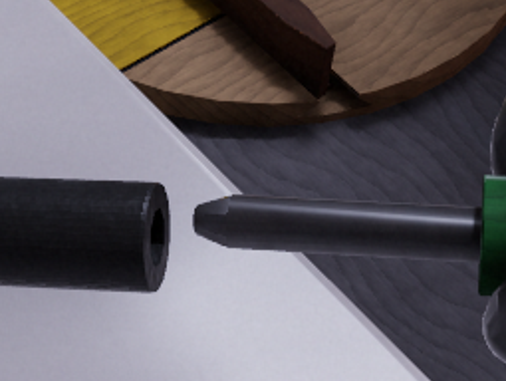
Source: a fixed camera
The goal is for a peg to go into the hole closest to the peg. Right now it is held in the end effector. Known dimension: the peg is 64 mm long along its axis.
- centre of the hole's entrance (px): (157, 237)
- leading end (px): (195, 219)
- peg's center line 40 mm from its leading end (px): (492, 235)
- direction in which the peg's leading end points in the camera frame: [-0.99, -0.04, 0.16]
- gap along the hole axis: 0.006 m
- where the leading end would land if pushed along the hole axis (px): (149, 217)
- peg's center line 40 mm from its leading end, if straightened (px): (492, 230)
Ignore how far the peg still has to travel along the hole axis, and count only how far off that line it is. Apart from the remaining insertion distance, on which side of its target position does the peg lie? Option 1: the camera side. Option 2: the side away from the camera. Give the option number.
1
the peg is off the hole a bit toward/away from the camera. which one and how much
toward, 5 mm
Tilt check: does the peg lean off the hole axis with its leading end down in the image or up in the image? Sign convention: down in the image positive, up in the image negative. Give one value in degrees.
-1
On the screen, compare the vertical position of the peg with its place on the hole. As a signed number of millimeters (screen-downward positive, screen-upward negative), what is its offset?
-3 mm
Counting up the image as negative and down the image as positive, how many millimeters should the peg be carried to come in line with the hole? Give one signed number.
+3 mm
